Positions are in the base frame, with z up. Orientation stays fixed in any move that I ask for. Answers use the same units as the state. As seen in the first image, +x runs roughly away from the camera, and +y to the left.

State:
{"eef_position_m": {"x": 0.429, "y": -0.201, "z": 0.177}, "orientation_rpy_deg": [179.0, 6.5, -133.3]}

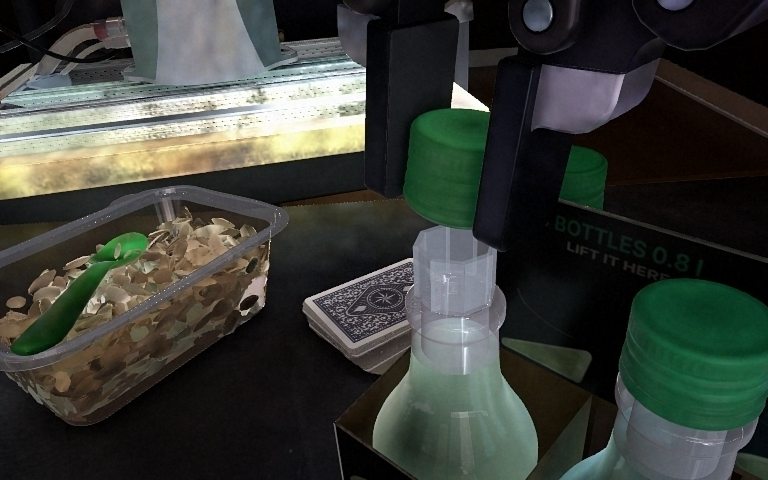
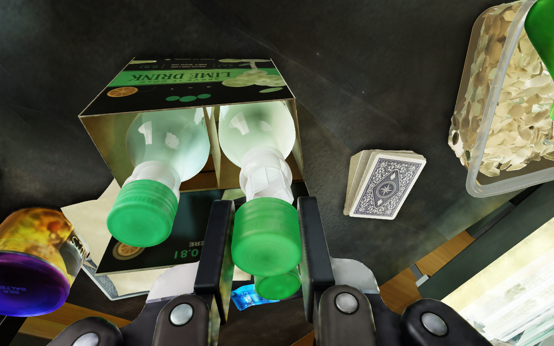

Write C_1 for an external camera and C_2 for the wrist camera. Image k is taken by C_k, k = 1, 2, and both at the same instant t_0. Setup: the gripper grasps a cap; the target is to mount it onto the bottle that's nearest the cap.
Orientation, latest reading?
[179.0, 6.5, -133.3]
